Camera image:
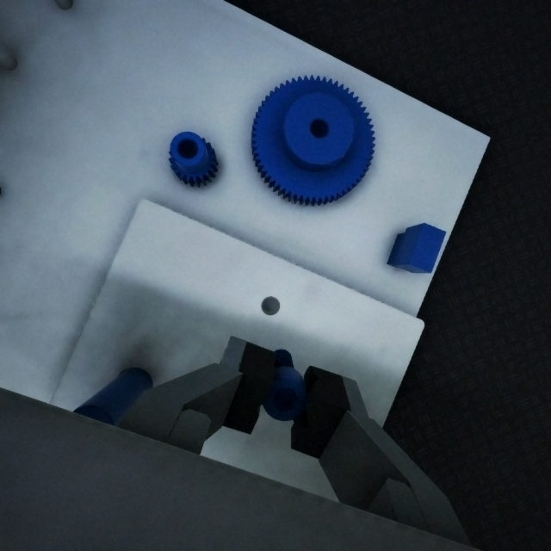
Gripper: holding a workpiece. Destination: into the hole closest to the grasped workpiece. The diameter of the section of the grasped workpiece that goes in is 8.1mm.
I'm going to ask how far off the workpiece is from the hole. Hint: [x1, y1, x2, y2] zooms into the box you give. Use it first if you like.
[190, 280, 340, 430]
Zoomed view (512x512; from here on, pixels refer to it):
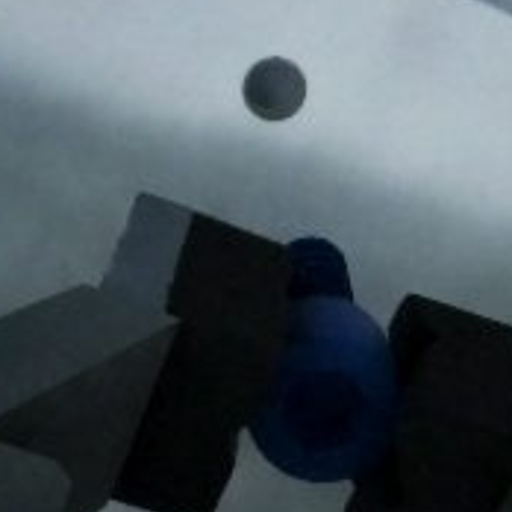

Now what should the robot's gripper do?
Tilt the workpiece's tail end 4° right and 6° toward the top of the picture, pivoting on its leading end. Move the workpiece 2 mm left and 16 mm toward the top of the picture. Then guide it straight in.

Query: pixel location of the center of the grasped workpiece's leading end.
(309, 270)

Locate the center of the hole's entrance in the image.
(274, 89)

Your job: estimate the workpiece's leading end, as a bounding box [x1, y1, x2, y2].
[272, 234, 346, 306]

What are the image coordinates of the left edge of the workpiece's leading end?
(271, 270)

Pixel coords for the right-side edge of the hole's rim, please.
(306, 88)

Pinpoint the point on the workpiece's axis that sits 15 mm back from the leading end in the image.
(316, 336)

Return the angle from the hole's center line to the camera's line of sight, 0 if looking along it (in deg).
8

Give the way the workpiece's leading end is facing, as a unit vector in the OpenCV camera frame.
[-0.02, -0.11, 0.99]

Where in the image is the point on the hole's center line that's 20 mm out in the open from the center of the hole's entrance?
(286, 109)

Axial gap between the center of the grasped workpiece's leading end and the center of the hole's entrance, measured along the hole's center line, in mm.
Unclear when looking along the axis: probably 19 to 33 mm. A side view would help.

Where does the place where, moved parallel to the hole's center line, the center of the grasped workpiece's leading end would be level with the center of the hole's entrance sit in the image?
(286, 203)
